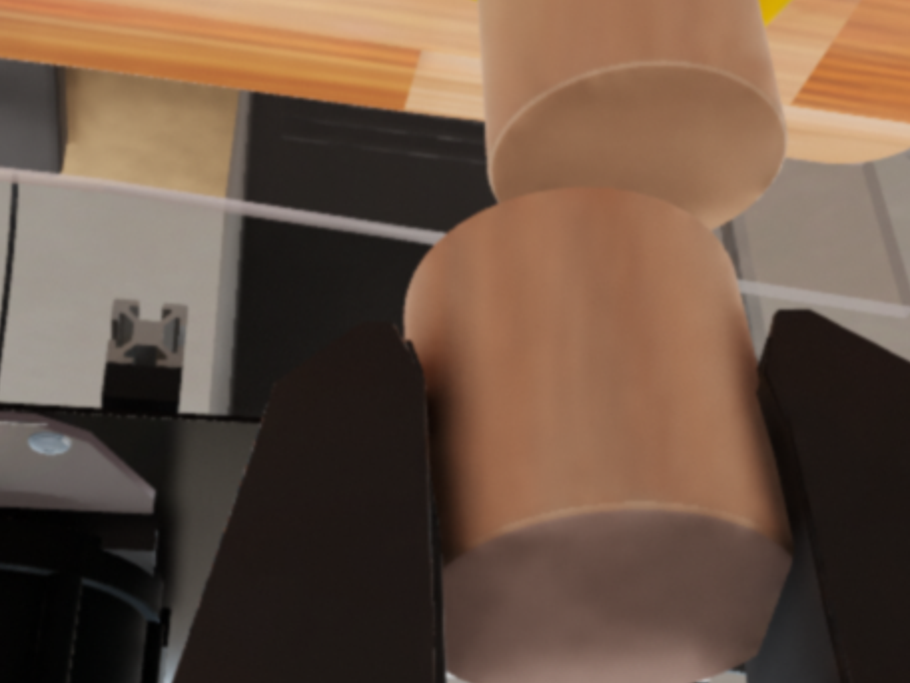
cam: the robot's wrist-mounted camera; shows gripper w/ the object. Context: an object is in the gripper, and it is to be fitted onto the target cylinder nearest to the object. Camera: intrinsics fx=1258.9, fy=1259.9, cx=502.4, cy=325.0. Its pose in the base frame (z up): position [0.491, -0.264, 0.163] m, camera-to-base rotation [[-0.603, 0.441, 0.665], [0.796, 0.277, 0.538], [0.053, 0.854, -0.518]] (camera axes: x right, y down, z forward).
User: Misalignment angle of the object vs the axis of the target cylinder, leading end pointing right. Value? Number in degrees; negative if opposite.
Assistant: -2
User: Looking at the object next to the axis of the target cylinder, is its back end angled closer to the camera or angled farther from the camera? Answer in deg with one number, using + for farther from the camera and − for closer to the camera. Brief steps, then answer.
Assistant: If it were straight, the object would be seen about 58° from end-on
It's seen about 48° from end-on
Its back end leans 58 - 48 = 10° closer to the camera, so its leading end points farther from the camera
Answer: -10
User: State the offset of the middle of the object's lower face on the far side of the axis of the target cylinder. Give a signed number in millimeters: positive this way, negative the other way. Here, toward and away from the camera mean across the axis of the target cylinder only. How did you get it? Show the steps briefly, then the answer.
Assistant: Leading end at (570, 305), target cylinder at (637, 168)
Gap along the axis ≈ 15.8 mm
Pushed straight on, it lands at (556, 163)
Its miss has a component of 14.3 px closer to the camera
Scale that way ≈ 6.52 px/mm
Offset = 14.3 / 6.52 = 2.2 mm
Answer: -2.2
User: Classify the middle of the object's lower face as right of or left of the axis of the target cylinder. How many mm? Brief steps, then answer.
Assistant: Leading end at (570, 305), target cylinder at (637, 168)
Gap along the axis ≈ 15.8 mm
Pushed straight on, it lands at (556, 163)
Its miss has a component of 79.8 px left
Scale that way ≈ 10.55 px/mm
Offset = 79.8 / 10.55 = 7.6 mm
Answer: Left, 7.6 mm
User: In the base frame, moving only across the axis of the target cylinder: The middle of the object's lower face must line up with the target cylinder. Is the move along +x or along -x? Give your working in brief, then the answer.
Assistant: Move right ≈ 7.6 mm, along [-0.71, 0.71, 0.00]
Move farther from the camera ≈ 2.2 mm, along [0.71, 0.71, 0.00]
x: 7.6 × -0.71 + 2.2 × 0.71 = -3.8 mm
Answer: -x
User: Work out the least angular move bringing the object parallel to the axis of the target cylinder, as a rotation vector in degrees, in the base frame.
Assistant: [-6, 8, 0]
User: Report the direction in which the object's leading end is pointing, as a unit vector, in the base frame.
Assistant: [0.14, 0.10, -0.99]
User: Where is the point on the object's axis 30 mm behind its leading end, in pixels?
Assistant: (607, 612)
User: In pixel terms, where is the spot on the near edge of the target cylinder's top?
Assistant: (630, 64)
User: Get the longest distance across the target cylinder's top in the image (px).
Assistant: 303 px
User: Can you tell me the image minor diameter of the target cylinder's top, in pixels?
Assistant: 185 px
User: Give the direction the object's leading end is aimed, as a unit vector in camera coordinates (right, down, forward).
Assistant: [-0.06, -0.75, 0.66]
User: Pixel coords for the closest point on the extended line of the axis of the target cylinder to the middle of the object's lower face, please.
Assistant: (656, 308)
